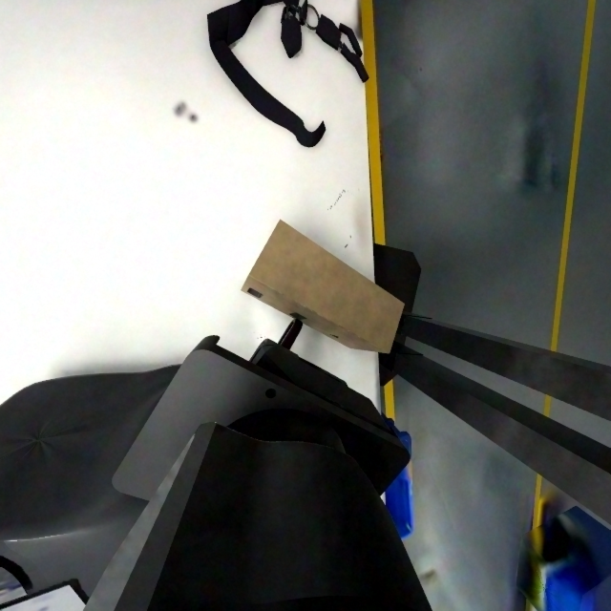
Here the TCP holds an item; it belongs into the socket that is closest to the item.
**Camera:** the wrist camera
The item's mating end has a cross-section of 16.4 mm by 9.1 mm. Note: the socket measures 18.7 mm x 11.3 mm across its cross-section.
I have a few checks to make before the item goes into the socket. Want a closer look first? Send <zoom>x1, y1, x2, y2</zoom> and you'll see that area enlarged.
<zoom>250, 290, 350, 390</zoom>
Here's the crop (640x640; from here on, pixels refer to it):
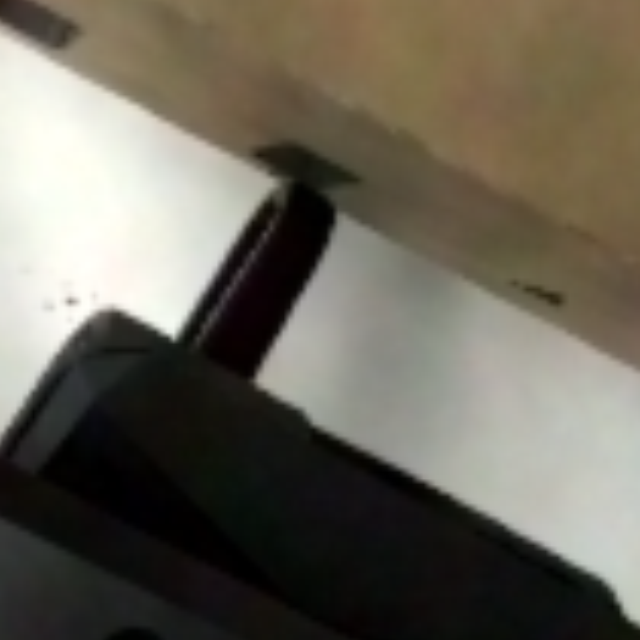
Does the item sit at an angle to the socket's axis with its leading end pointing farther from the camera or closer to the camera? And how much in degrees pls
7° closer
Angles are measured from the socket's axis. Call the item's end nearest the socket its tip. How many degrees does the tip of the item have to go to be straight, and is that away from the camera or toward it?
7°, away from the camera
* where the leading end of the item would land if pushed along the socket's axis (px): [319, 176]
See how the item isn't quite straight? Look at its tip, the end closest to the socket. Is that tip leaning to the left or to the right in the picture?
Right
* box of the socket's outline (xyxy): [247, 141, 365, 188]
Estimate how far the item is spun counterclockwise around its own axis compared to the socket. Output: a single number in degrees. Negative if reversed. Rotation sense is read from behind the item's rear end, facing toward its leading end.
+1
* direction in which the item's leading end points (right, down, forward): [0.50, -0.85, 0.16]
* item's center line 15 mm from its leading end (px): [256, 283]
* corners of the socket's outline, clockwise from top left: [247, 152], [292, 141], [365, 181], [314, 188]
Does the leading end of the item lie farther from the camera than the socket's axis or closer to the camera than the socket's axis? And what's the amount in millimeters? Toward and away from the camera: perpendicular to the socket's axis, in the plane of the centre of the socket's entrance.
Can't tell exactly from this view: somewhere between 5.0 mm closer and 11.0 mm farther. I'd look again from closer, or from another side.
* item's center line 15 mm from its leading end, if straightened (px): [268, 288]
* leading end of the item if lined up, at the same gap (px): [298, 178]
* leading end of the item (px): [313, 188]
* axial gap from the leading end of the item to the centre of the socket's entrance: 1.9 mm
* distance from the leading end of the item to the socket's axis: 2.9 mm
